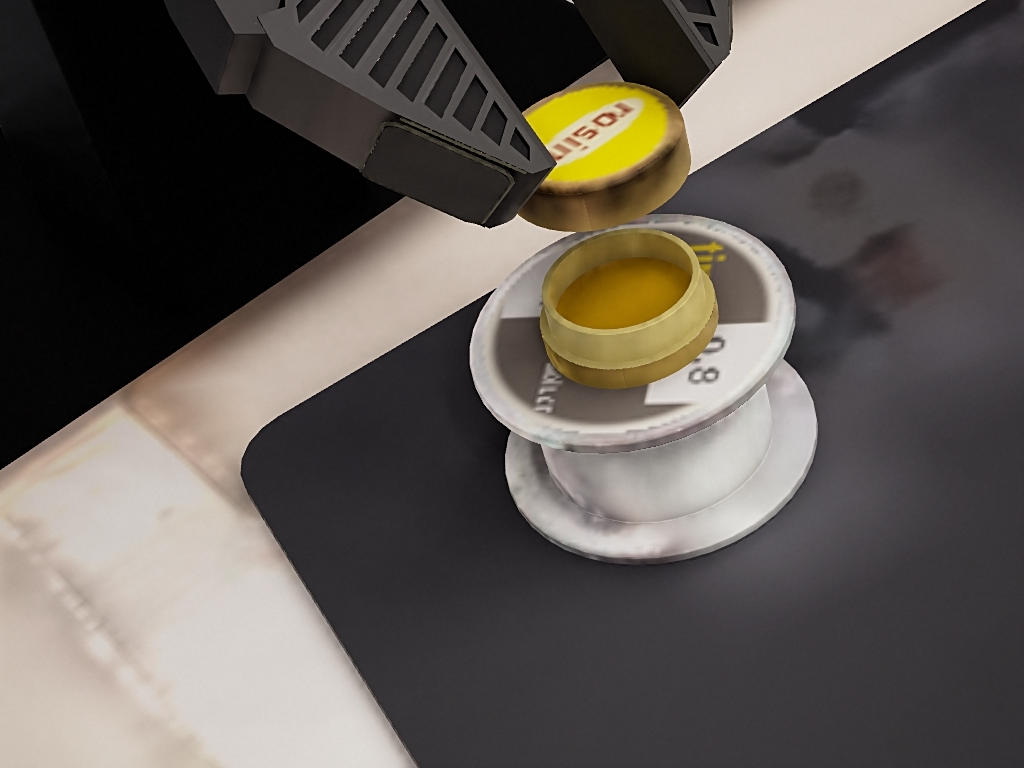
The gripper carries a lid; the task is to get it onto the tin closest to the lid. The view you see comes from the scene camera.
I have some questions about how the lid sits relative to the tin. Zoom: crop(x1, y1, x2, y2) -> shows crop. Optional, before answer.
crop(440, 60, 790, 410)
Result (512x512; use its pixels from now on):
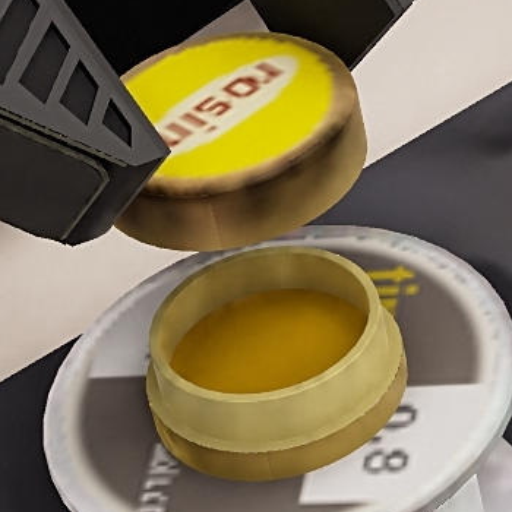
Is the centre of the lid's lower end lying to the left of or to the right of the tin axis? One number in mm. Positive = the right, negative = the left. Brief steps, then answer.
Lower end at [231, 165], tin at [263, 320]
Gap along the axis ≈ 22.0 mm
Pushed straight on, it lands at [267, 317]
Its miss has a component of 4.7 px to the right
Scale that way ≈ 8.8 px/mm
Offset = 4.7 / 8.8 = 0.5 mm
Answer: 0.5
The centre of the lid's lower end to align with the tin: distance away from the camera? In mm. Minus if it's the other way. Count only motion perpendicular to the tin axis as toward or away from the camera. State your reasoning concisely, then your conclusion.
Lower end at [231, 165], tin at [263, 320]
Gap along the axis ≈ 22.0 mm
Pushed straight on, it lands at [267, 317]
Its miss has a component of 2.8 px further from the camera
Scale that way ≈ 5.59 px/mm
Offset = 2.8 / 5.59 = 0.5 mm
Answer: -0.5
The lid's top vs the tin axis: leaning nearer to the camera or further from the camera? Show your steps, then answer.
Lower end at [231, 165]
10 mm back along its center line: [213, 90]
If it were straight, that would be at [214, 92]
The difference has a component of 1.7 px further from the camera
At about 5.42 px/mm, that's 1.7 / 5.42 = 0.3 mm
Its top leans asin(0.3 / 10) = 2° that way, so its lower end points nearer to the camera
Answer: Further
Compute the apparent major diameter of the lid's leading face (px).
275 px
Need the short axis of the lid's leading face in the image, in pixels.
157 px
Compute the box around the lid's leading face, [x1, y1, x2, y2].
[98, 85, 366, 250]
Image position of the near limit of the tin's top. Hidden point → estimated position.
[281, 396]
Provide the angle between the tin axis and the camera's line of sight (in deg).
50°
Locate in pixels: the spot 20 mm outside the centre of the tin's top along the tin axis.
[230, 183]
